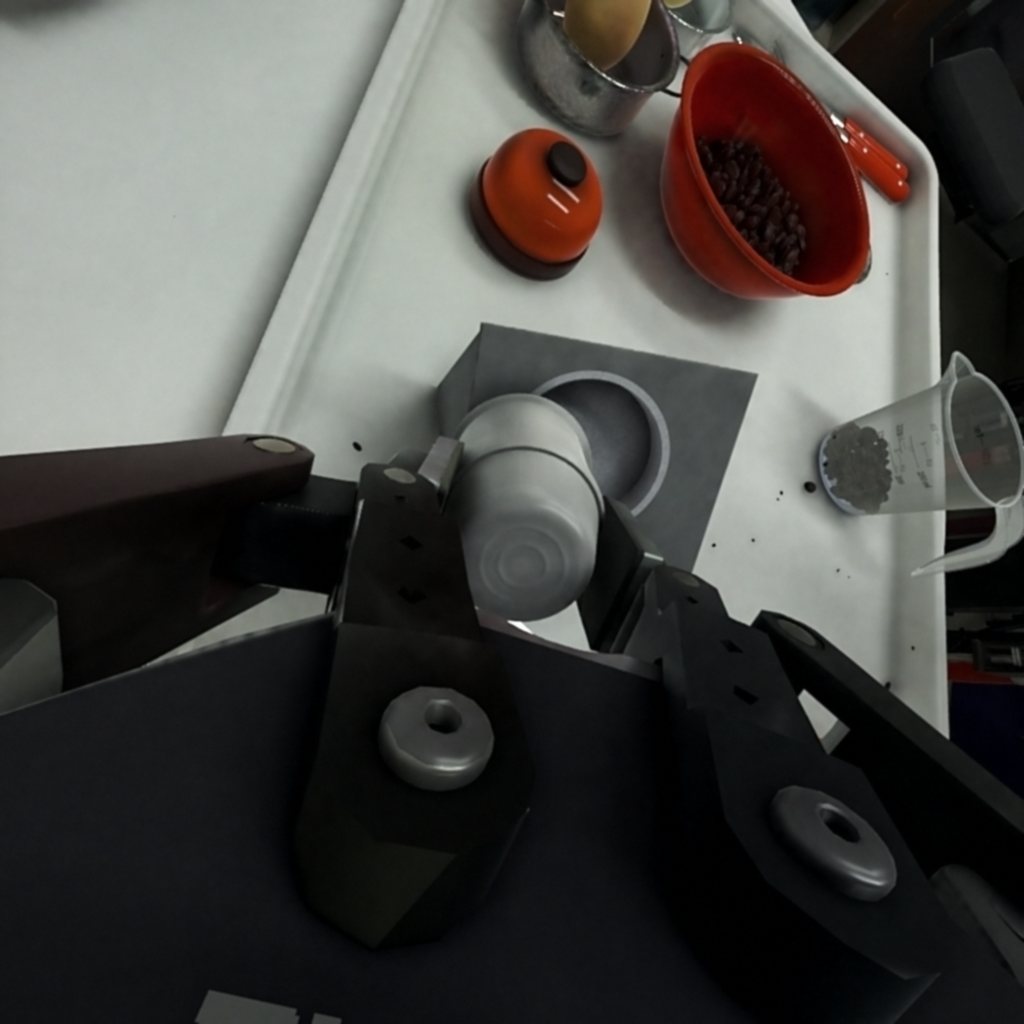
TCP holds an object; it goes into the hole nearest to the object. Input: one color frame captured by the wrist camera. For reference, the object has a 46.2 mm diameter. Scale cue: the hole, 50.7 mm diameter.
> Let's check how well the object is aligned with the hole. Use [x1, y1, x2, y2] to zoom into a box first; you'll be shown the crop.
[290, 270, 710, 690]
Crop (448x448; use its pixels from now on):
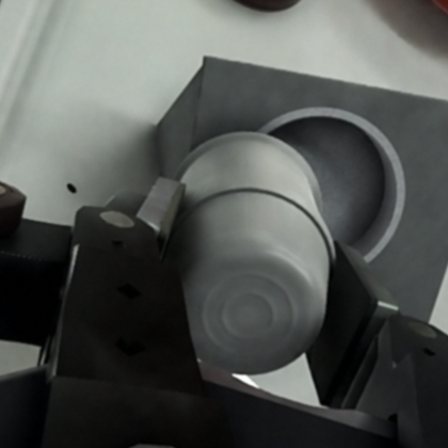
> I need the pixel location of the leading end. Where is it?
(244, 208)
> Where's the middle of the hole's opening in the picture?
(315, 199)
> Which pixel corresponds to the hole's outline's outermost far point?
(335, 271)
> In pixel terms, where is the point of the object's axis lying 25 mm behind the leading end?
(245, 234)
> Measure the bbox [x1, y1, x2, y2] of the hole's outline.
[233, 116, 396, 275]
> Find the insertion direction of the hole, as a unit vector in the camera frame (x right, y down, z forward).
[0.00, -0.35, 0.94]
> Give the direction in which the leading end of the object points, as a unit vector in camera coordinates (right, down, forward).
[0.00, -0.36, 0.93]
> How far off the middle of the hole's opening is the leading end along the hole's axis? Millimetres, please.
5 mm
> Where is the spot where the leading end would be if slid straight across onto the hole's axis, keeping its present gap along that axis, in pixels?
(317, 203)
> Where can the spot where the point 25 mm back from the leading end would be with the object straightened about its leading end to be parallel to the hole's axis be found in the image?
(245, 234)
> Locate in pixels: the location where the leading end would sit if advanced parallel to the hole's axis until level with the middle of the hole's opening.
(243, 204)
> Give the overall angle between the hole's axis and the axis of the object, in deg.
0
